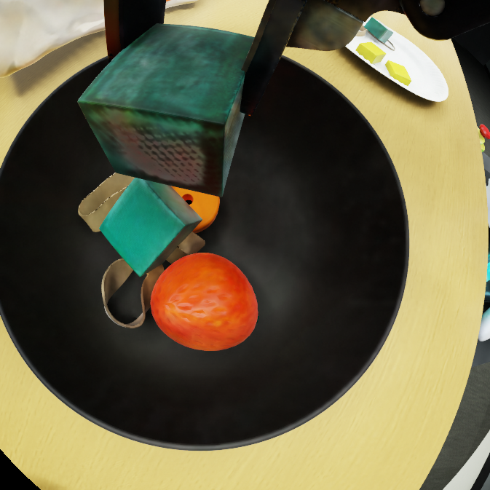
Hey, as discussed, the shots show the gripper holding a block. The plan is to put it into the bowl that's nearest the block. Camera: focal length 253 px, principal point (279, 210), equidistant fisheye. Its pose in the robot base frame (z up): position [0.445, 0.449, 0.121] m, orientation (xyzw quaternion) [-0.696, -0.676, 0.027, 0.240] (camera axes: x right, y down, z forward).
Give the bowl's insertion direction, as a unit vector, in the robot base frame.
[0.00, 0.00, -1.00]

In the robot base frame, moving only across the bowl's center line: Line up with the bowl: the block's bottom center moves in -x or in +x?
+x

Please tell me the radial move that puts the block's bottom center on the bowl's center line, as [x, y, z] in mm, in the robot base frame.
[11.3, 5.2, 0.0]

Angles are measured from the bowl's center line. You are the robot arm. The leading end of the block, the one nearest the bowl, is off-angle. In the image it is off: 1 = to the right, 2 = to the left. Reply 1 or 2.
1

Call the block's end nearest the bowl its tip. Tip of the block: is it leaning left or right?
Right.

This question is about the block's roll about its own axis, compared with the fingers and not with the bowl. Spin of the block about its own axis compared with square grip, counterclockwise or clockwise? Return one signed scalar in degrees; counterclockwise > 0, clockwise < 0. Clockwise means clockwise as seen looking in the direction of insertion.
+5.0

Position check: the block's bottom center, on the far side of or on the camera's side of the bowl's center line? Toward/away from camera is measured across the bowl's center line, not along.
Far side

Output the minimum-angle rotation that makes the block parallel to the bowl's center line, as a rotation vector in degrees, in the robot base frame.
[-3, 2, 0]

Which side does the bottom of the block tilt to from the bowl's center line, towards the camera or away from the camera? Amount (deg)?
2.7° towards

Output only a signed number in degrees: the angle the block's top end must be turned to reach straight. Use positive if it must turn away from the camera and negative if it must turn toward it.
-2.7
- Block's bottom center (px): (184, 135)
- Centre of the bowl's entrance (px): (196, 173)
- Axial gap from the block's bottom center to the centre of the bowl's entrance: 4.9 mm
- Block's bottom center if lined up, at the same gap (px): (197, 165)
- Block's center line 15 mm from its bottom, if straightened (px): (183, 103)
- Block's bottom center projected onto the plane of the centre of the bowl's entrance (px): (184, 144)
